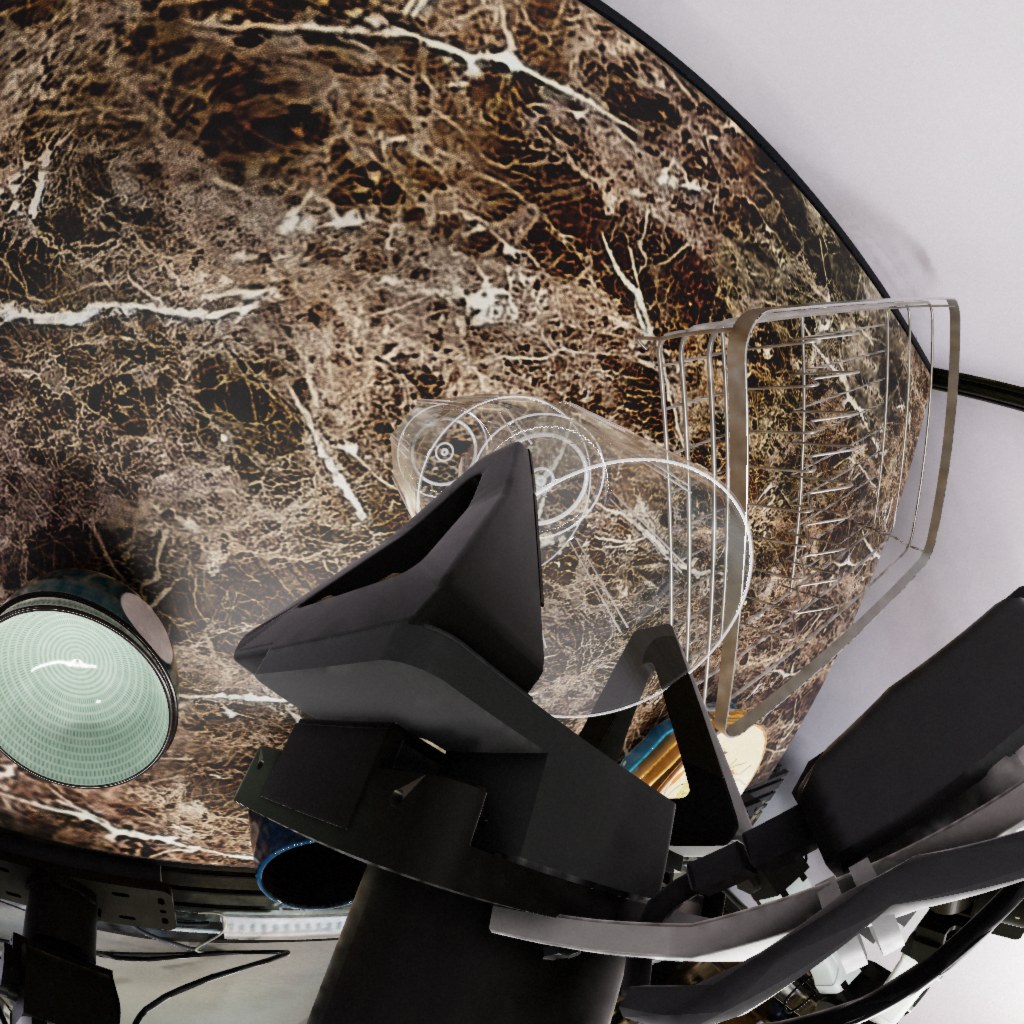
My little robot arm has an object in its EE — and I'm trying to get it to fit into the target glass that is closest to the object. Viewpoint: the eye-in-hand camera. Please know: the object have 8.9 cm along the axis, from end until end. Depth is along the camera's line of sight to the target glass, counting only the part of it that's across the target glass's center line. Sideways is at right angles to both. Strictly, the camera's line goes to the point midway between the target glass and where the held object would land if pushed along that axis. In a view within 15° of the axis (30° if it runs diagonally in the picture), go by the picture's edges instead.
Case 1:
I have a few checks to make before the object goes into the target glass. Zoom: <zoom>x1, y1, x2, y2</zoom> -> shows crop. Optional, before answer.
<zoom>270, 210, 770, 710</zoom>
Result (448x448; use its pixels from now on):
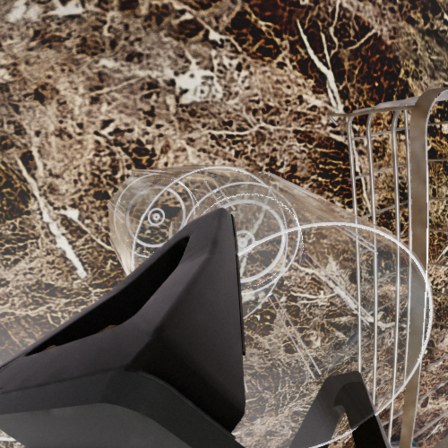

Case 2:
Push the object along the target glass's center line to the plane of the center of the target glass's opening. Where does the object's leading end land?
[228, 233]

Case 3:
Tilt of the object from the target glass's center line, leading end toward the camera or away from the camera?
away

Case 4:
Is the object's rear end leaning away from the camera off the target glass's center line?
no

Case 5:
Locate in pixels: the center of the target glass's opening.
[215, 253]

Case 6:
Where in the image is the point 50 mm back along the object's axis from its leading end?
[273, 293]

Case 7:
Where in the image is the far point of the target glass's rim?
[273, 284]

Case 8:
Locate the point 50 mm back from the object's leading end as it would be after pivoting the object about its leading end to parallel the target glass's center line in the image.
[308, 275]

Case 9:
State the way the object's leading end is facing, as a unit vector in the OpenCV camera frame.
[-0.18, -0.43, 0.88]

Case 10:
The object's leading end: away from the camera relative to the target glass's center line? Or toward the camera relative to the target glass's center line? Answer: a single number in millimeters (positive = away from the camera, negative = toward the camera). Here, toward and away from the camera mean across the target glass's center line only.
1

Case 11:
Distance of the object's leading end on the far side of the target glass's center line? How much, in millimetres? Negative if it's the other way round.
1

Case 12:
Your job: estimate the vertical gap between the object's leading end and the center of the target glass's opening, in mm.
13 mm
